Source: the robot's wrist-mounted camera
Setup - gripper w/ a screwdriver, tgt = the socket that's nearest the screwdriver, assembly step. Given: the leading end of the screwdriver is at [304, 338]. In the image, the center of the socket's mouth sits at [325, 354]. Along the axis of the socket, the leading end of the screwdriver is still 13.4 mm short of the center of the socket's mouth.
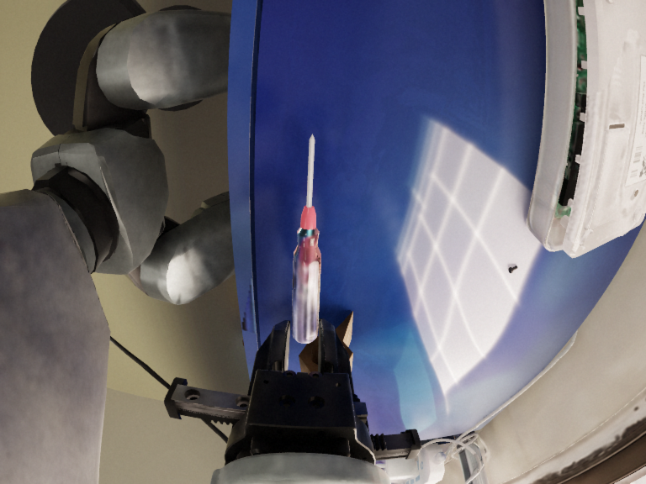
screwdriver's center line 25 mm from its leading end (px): [305, 307]
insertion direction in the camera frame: [0.03, 0.82, 0.57]
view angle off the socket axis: 34 deg
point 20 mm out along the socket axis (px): [325, 336]
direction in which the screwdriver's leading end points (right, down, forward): [-0.05, 0.92, 0.39]
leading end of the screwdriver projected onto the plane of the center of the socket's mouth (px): [305, 349]
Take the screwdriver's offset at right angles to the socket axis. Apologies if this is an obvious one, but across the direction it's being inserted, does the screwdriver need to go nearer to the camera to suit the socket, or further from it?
nearer
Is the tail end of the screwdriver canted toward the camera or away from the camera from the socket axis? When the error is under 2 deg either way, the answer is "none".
away
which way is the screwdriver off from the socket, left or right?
left
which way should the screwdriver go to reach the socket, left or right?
right
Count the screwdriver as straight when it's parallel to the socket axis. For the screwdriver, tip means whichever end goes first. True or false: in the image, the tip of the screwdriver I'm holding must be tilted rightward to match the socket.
True
